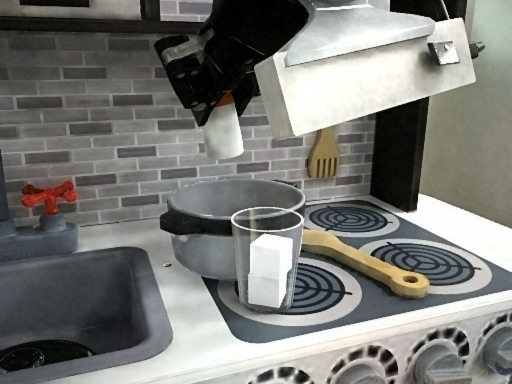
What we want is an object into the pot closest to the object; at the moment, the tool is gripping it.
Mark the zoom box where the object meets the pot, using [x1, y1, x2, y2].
[100, 0, 350, 250]
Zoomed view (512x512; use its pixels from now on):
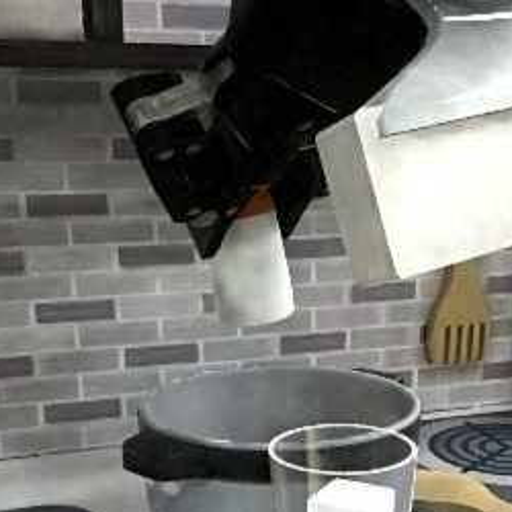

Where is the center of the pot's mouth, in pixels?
(280, 399)

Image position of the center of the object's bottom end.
(256, 316)

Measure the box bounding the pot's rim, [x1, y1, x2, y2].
[146, 366, 412, 442]

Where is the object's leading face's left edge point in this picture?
(218, 321)

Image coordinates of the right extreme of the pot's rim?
(411, 397)

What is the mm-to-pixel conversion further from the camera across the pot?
0.6

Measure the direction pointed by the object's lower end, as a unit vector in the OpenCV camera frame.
[0.12, 0.93, 0.35]

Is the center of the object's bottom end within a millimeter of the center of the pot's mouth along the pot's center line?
No

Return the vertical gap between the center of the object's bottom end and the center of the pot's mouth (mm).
36.5

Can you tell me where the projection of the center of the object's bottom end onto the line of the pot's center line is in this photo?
(279, 318)

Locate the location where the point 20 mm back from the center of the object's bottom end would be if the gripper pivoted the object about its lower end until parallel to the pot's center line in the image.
(255, 270)

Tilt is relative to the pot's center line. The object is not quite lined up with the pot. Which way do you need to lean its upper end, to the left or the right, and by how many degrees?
To the right, 7°

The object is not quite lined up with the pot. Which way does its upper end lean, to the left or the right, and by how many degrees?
To the left, 7°

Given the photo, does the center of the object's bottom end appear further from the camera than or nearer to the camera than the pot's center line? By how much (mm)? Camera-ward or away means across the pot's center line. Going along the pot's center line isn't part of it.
Hard to tell from this view: somewhere between 2.0 mm nearer and 12.0 mm further. I'd look again from closer, or from another side.

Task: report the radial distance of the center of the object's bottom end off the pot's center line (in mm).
11.6
